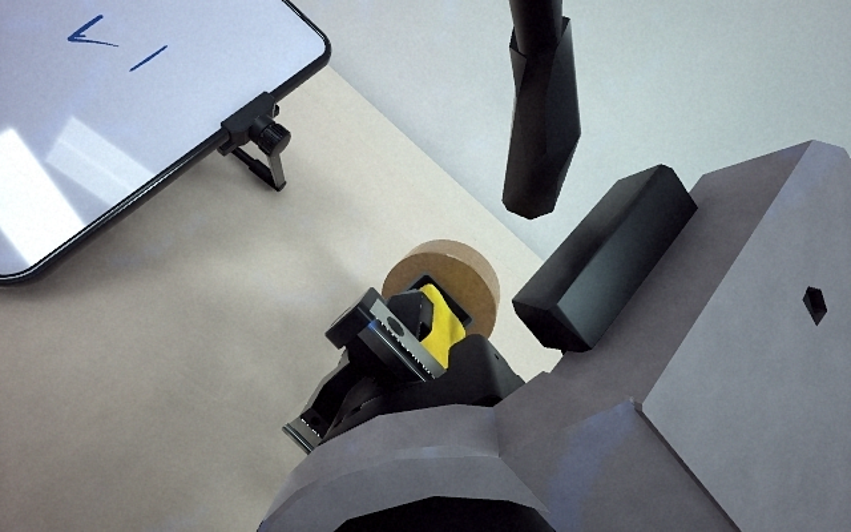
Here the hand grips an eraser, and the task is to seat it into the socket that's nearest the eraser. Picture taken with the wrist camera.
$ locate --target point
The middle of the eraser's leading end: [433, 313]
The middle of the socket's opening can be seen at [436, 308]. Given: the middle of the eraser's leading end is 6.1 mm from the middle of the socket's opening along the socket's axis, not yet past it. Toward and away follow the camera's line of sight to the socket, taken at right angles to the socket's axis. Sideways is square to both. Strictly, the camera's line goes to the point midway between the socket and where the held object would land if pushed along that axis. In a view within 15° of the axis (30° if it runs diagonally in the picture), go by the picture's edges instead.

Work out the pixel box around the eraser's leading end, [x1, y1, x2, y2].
[402, 282, 465, 342]
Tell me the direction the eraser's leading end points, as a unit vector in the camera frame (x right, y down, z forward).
[0.21, -0.36, 0.91]
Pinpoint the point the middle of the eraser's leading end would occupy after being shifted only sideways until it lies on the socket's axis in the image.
[433, 313]
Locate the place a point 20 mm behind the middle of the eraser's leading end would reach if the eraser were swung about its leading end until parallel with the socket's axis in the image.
[423, 331]
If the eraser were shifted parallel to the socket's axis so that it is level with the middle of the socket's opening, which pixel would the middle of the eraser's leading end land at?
[436, 308]
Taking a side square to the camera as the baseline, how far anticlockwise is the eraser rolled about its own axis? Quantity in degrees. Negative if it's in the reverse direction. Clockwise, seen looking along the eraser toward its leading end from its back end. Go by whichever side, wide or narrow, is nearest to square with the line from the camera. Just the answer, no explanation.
-35.7
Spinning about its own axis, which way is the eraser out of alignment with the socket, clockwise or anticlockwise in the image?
It's out clockwise.
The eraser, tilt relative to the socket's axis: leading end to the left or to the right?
left
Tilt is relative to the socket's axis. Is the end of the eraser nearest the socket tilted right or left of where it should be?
left
